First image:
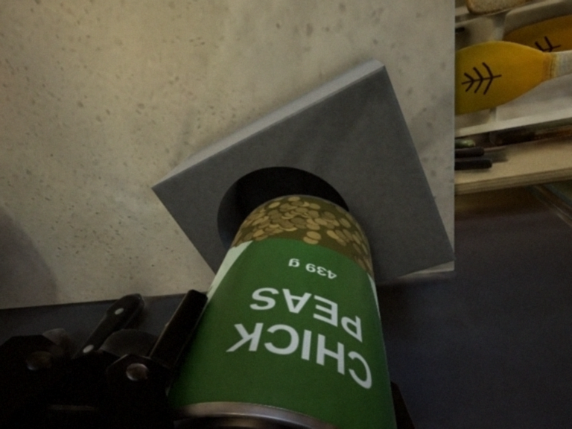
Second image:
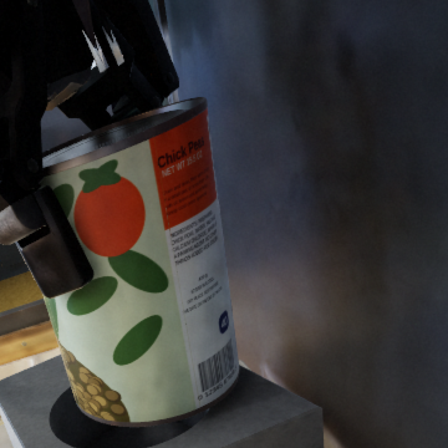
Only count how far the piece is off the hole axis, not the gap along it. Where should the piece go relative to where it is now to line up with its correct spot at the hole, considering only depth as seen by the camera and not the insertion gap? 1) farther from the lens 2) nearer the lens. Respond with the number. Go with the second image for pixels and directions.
2

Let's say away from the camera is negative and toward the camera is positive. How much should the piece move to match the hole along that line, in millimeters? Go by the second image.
+9 mm

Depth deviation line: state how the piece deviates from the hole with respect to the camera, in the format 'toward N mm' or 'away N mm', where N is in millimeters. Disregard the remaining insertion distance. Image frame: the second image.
away 9 mm

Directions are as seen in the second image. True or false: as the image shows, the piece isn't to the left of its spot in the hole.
True

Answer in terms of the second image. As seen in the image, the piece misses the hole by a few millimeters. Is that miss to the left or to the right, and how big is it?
To the right, 14 mm

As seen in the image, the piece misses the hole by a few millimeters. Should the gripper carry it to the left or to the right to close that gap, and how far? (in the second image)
To the left, 14 mm
